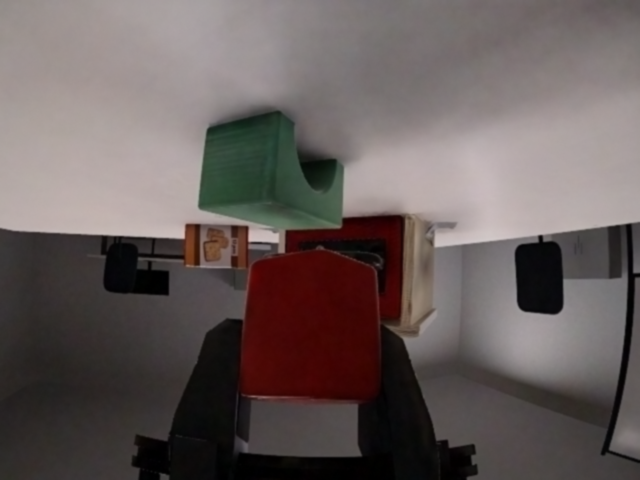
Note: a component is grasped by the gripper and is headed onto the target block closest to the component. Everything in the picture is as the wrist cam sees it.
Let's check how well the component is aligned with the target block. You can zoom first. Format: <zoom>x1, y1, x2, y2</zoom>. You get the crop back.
<zoom>110, 50, 460, 400</zoom>
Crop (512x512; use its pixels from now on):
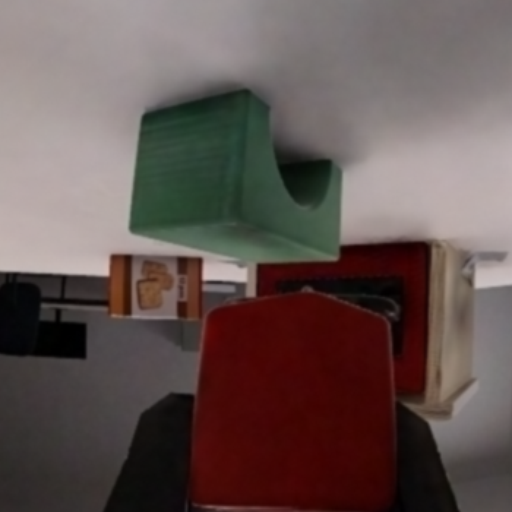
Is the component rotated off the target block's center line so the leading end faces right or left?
right
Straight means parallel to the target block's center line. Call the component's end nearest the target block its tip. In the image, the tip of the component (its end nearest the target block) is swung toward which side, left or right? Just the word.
right
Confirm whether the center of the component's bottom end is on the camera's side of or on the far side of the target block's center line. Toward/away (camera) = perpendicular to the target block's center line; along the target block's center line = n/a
camera's side
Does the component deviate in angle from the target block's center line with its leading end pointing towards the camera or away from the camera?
away
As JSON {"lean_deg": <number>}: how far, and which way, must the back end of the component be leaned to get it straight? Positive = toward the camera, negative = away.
{"lean_deg": -26}
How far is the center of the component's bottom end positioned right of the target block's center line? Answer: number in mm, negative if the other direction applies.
12.2
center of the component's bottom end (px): (296, 332)
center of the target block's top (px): (248, 249)
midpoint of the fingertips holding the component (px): (292, 431)
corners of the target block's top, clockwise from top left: (126, 234), (236, 223), (341, 261), (255, 264)
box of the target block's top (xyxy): [126, 223, 341, 264]
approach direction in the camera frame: [0.02, -1.00, 0.09]
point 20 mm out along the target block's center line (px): (246, 325)
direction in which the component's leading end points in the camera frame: [0.02, -0.86, 0.51]
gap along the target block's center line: 21.0 mm
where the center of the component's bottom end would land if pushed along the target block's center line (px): (298, 241)
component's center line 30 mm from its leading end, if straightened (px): (293, 459)
